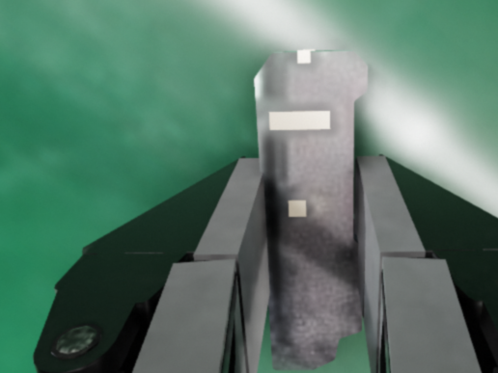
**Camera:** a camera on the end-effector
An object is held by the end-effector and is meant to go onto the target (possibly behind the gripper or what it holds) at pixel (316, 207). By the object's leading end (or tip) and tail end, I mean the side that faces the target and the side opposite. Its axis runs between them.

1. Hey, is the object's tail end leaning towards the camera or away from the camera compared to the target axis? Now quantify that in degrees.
0°

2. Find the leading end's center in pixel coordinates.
(314, 219)

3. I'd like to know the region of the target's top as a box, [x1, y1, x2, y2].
[265, 49, 364, 338]

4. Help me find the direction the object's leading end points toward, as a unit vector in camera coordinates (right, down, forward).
[0.02, -0.26, 0.97]

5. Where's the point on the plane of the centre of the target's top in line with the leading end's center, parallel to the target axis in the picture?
(314, 206)
